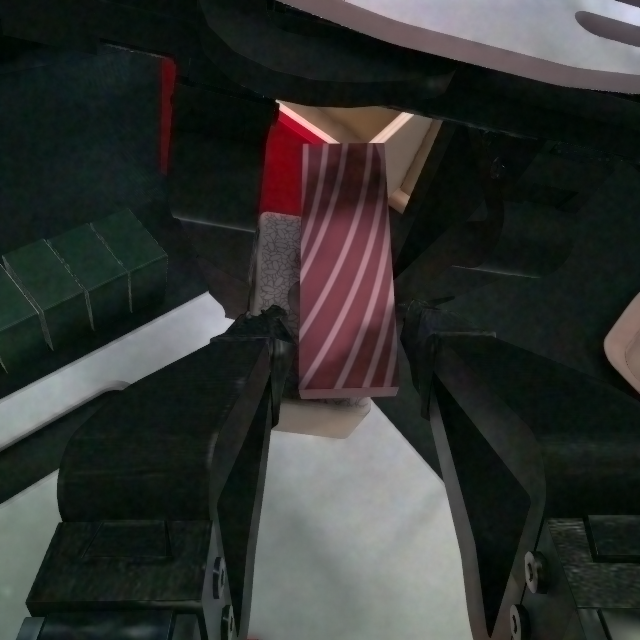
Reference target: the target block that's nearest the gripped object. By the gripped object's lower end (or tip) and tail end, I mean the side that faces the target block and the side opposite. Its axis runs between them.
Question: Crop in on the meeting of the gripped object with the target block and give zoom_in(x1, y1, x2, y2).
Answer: zoom_in(200, 130, 540, 470)
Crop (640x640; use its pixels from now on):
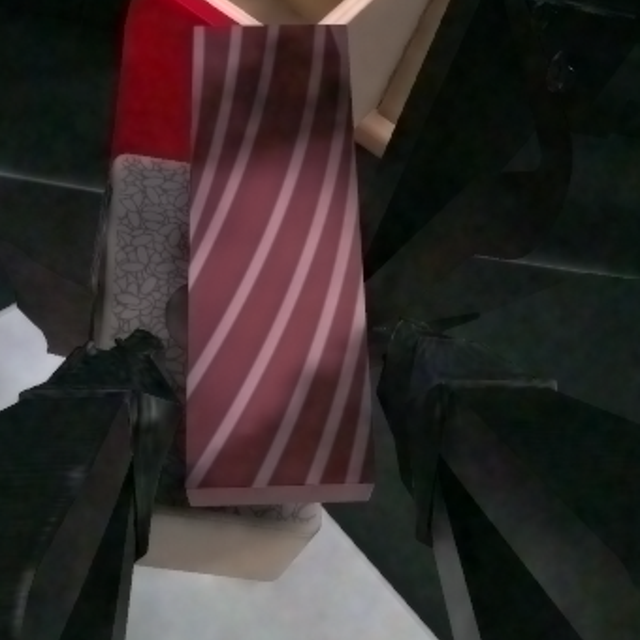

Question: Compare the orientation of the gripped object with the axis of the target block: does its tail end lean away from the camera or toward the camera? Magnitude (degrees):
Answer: toward, 13°

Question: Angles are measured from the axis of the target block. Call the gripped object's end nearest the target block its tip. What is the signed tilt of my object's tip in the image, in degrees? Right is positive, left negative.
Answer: 12°

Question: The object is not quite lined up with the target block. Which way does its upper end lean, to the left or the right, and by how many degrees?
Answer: To the left, 12°

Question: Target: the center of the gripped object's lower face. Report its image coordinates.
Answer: [275, 266]

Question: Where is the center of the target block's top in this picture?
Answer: [214, 315]

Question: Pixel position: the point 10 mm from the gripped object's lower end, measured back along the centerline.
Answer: [275, 233]

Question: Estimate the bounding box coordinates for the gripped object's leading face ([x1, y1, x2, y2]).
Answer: [190, 64, 368, 506]

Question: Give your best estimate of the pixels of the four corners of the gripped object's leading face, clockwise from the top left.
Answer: [197, 67], [346, 64], [368, 504], [190, 506]

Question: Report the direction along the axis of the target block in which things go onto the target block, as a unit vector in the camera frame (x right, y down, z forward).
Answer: [-0.24, 0.51, 0.83]

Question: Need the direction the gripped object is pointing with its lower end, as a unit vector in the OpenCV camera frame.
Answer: [0.04, 0.40, 0.92]

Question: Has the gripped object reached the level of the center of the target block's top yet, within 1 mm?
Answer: no

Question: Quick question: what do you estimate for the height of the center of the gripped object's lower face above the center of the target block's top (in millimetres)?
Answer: 16.9 mm

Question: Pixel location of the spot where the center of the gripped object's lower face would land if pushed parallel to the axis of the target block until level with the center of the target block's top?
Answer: [247, 325]

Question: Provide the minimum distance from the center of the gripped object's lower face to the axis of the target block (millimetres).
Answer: 5.7 mm
